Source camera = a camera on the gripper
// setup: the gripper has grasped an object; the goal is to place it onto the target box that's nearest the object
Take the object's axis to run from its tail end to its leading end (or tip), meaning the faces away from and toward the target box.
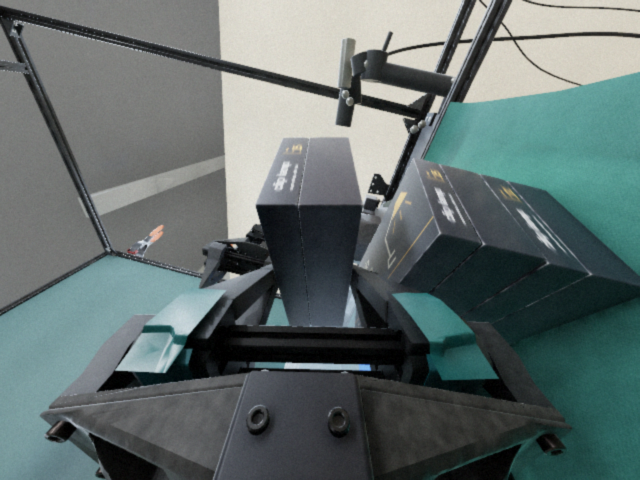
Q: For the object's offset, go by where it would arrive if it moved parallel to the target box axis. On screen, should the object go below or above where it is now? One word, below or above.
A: below
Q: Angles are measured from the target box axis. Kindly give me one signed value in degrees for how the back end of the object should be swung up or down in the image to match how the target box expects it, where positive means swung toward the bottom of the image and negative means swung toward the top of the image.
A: -14.0°
